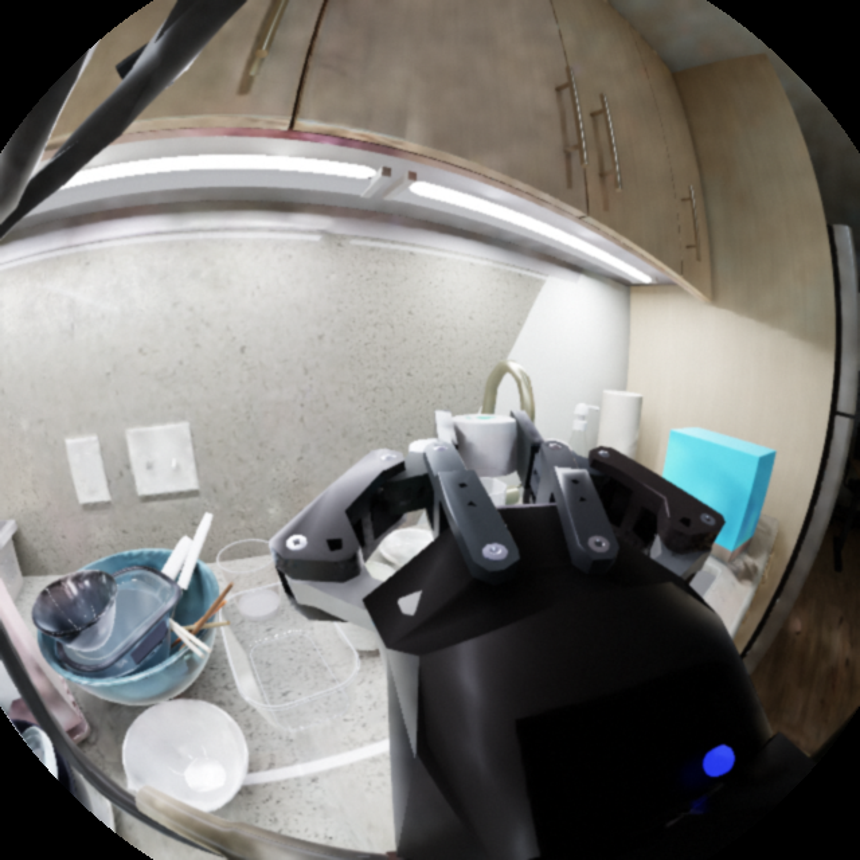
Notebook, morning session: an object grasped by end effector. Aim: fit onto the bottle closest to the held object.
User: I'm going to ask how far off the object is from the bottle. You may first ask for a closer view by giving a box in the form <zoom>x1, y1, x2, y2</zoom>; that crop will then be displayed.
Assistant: <zoom>400, 380, 570, 550</zoom>
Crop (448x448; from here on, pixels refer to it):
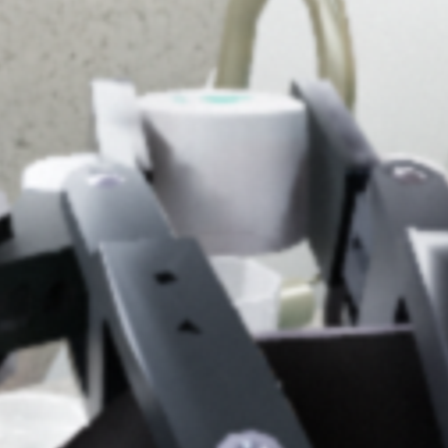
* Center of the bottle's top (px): (212, 278)
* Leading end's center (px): (216, 231)
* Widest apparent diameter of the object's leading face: 184 px
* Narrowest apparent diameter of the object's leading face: 50 px
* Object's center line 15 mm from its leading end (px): (219, 147)
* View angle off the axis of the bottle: 68°
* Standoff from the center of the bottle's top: 13 mm
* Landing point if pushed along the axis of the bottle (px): (211, 297)
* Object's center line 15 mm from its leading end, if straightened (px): (221, 148)
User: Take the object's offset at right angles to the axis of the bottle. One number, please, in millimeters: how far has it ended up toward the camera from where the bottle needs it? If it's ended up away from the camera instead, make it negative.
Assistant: +9 mm
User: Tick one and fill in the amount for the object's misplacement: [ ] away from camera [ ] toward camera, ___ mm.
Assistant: Toward camera, 9 mm
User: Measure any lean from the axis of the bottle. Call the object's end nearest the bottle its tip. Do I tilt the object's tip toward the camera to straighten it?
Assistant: No.
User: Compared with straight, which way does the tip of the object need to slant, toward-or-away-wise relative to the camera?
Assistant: Away from the camera
